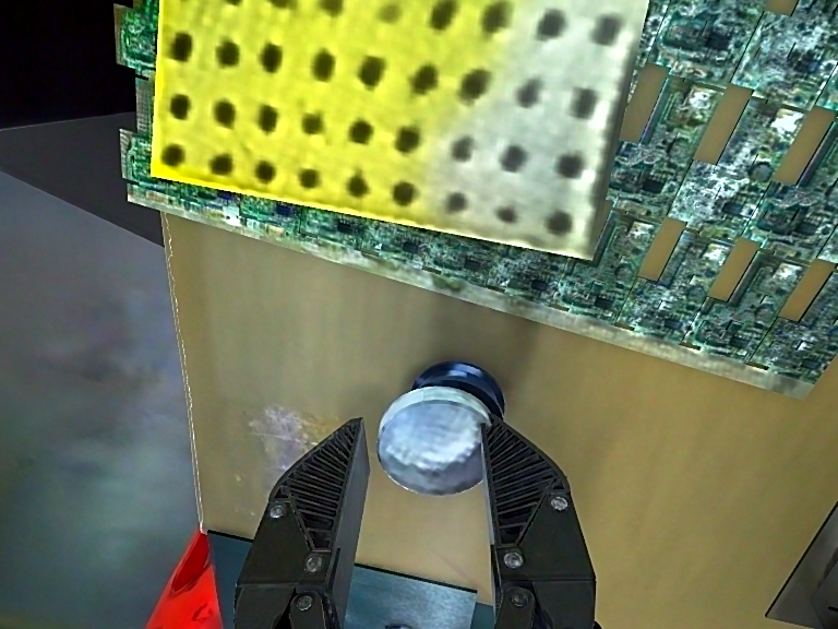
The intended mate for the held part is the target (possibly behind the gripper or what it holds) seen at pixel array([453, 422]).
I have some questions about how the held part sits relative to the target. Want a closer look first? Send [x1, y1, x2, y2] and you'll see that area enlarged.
[310, 320, 560, 570]
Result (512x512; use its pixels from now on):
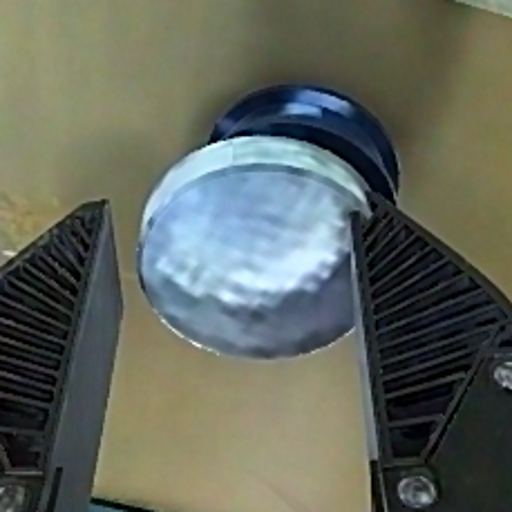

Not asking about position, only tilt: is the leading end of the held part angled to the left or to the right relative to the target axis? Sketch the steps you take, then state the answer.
Leading end at (261, 236)
10 mm back along its center line: (262, 272)
If it were straight, that would be at (253, 271)
The difference has a component of 8.9 px to the right
At about 5.5 px/mm, that's 8.9 / 5.5 = 1.6 mm
Its tail end leans asin(1.6 / 10) = 9° that way, so its leading end points to the left
So: Left

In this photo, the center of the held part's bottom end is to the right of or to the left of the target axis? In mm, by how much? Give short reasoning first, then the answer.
Leading end at (261, 236), target at (293, 209)
Gap along the axis ≈ 9.1 mm
Pushed straight on, it lands at (268, 207)
Its miss has a component of 24.7 px to the left
Scale that way ≈ 5.06 px/mm
Offset = 24.7 / 5.06 = 4.9 mm
So: 4.9 mm left

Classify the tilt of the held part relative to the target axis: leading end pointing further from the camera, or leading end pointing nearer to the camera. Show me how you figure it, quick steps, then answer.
Leading end at (261, 236)
10 mm back along its center line: (262, 272)
If it were straight, that would be at (253, 271)
The difference has a component of 1.1 px nearer to the camera
At about 4.19 px/mm, that's 1.1 / 4.19 = 0.3 mm
Its tail end leans asin(0.3 / 10) = 2° that way, so its leading end points further from the camera
So: Further

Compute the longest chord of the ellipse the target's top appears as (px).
205

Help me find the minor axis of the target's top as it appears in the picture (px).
162

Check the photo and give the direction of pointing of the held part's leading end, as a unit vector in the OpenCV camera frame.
[0.02, -0.44, 0.90]

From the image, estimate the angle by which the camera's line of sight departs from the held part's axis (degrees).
40

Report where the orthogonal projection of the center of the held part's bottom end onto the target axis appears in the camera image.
(287, 238)
